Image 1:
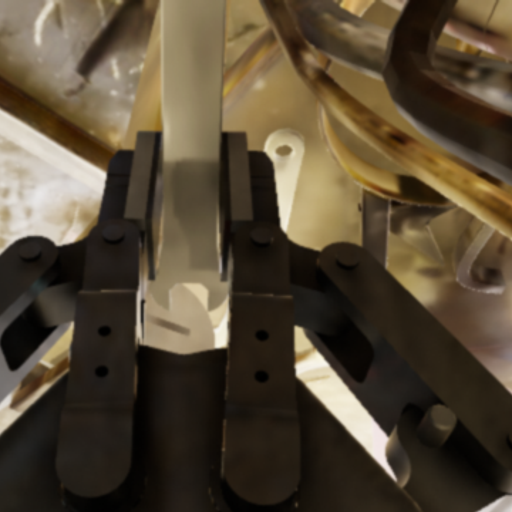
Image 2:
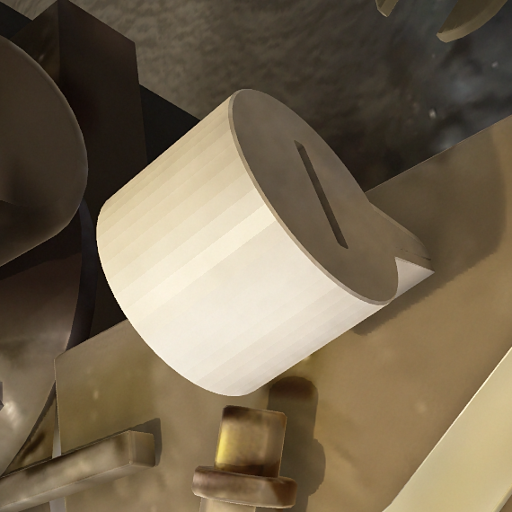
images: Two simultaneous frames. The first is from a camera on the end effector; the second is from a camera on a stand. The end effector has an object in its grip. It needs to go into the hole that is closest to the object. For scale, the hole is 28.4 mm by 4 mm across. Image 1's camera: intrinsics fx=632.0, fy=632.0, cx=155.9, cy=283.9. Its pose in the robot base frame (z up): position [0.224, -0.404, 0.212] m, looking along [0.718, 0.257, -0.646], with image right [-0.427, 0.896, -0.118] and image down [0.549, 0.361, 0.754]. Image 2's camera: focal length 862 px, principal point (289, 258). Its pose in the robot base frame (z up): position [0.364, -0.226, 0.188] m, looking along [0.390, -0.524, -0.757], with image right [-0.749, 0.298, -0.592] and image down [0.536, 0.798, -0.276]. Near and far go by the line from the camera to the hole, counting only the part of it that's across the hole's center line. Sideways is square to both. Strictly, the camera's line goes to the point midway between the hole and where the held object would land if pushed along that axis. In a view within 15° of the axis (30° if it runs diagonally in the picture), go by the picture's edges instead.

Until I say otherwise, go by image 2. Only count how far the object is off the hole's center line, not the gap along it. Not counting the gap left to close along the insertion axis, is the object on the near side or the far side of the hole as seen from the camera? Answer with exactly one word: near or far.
near
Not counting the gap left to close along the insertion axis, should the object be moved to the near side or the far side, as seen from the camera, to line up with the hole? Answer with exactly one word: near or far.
far
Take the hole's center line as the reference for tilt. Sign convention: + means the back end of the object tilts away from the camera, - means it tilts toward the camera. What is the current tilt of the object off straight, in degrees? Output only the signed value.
+18.8
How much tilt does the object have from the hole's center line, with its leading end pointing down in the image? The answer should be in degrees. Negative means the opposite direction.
20.3
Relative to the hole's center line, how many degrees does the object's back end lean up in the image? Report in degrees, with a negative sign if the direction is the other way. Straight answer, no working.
20.3
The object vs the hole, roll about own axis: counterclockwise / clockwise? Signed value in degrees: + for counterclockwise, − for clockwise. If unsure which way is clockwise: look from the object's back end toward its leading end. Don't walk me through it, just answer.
1.6
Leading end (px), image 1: (189, 308)
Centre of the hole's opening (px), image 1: (159, 322)
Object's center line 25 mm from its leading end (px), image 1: (189, 260)
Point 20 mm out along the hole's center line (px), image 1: (181, 296)
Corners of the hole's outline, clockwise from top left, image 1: (129, 307), (190, 329), (189, 336), (128, 315)
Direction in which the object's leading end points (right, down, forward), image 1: [0.03, 0.66, 0.75]
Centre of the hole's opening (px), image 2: (320, 192)
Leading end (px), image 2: (411, 25)
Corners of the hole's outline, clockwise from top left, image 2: (292, 138), (303, 145), (349, 250), (338, 244)
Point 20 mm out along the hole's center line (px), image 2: (397, 135)
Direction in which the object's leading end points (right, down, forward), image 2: [-0.53, 0.84, 0.10]
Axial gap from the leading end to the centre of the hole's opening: 36.3 mm
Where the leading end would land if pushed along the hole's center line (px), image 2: (259, 146)
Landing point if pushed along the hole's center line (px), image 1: (146, 356)
